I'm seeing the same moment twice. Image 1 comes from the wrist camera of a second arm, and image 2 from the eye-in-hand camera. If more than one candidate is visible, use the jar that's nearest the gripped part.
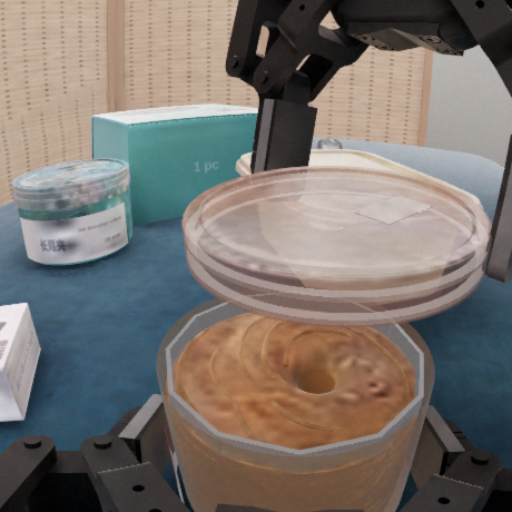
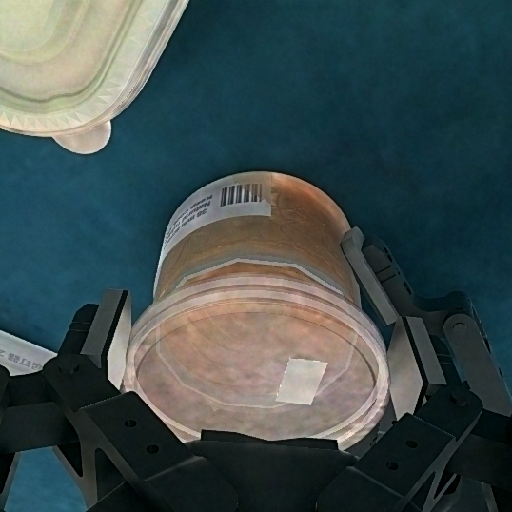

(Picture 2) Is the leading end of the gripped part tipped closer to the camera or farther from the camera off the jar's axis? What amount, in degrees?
closer, 3.8 deg
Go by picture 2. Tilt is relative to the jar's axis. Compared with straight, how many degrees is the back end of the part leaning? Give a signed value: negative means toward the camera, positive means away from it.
+3.8°
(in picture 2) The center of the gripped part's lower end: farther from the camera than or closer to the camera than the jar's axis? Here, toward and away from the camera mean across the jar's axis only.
closer
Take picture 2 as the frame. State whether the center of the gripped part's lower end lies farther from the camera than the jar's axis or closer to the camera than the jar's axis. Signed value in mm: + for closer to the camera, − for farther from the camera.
+16.2
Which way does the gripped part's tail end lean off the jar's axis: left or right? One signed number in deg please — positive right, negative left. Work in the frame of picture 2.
-0.5
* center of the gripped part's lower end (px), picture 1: (336, 240)
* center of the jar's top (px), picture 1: (296, 353)
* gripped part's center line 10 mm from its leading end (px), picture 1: (337, 208)
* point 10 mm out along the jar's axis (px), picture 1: (297, 324)
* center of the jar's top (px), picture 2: (256, 342)
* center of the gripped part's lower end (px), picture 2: (257, 371)
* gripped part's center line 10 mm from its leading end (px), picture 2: (256, 394)
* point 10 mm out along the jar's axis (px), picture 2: (255, 360)
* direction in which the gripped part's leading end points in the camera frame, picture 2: [0.00, -0.76, 0.66]
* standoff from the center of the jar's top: 31.5 mm
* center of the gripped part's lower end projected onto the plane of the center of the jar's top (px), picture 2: (258, 310)
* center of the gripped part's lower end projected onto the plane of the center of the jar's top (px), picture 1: (328, 331)
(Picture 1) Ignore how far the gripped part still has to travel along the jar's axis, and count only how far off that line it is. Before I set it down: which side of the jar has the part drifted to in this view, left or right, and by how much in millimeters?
Right, 9.7 millimeters
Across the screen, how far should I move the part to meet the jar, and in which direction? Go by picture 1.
9.7 mm to the left
